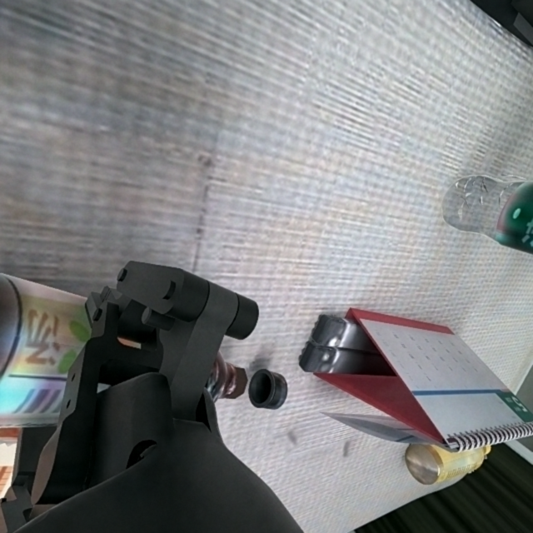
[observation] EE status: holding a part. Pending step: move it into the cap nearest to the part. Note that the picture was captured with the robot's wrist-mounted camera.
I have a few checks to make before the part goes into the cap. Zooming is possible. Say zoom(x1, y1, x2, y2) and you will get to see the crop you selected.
zoom(190, 330, 290, 430)
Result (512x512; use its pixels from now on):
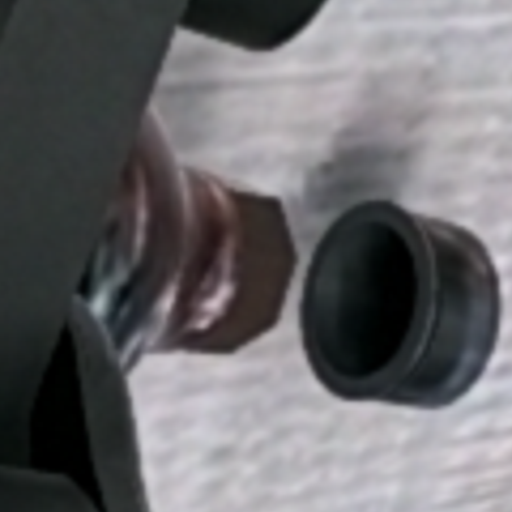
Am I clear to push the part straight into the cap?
Not yet. Swing the part's rear end 3° toward the top of the picture and 9° further from the camera, pivoting on its leading end. Shift the part 0.5 mm toward the bottom of the picture and 1.8 mm further from the camera. Then slide it straight in.
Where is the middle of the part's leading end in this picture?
x=233, y=265
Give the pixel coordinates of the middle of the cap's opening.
x=363, y=298
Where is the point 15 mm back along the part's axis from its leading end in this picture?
x=164, y=256
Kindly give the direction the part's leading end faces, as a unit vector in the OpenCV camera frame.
[0.60, 0.35, 0.72]
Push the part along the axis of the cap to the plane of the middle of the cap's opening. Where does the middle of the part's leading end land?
x=371, y=296
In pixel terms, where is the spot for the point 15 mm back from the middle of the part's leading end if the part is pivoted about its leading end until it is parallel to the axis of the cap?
x=155, y=248
